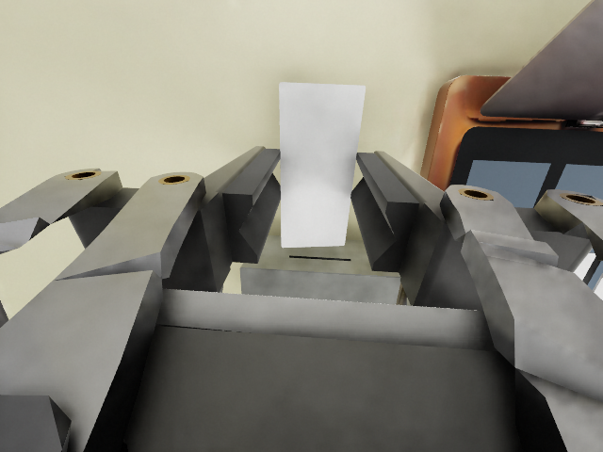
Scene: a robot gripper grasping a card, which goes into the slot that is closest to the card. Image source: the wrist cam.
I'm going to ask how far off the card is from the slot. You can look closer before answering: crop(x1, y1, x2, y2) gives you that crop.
crop(170, 50, 470, 350)
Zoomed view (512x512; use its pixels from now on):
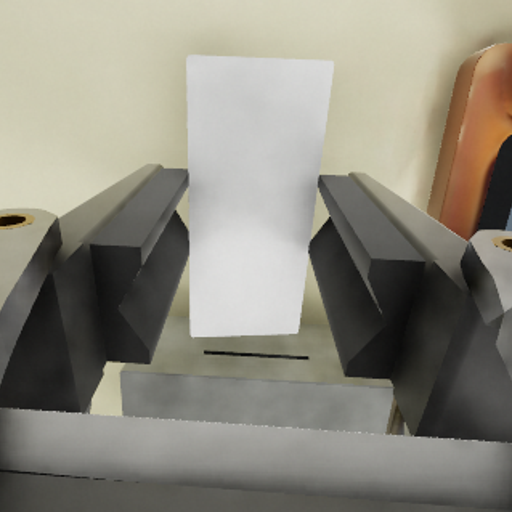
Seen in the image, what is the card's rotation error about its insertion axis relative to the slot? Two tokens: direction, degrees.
anticlockwise 10
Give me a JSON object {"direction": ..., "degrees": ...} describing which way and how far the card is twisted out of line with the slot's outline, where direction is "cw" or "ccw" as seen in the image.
{"direction": "ccw", "degrees": 10}
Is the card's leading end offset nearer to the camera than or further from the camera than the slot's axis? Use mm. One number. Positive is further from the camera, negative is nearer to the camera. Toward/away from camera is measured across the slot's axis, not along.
-5.7
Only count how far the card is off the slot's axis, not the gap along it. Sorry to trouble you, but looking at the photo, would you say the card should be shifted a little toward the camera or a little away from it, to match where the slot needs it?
away
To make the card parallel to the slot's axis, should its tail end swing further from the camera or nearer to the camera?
further
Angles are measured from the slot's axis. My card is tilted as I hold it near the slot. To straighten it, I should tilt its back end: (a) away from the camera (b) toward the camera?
a
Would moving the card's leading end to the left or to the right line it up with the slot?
right
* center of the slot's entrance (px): (256,355)
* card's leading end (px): (244,334)
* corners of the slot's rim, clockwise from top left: (203,350), (308,356), (309,360), (203,353)
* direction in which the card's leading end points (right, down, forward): [-0.03, 0.88, 0.46]
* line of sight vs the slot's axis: 61 degrees
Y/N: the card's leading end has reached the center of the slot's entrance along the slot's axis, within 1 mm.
no
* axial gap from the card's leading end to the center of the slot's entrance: 10.1 mm
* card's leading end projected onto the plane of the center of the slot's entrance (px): (243,362)
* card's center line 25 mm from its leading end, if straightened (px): (249,257)
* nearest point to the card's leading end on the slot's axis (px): (257,327)
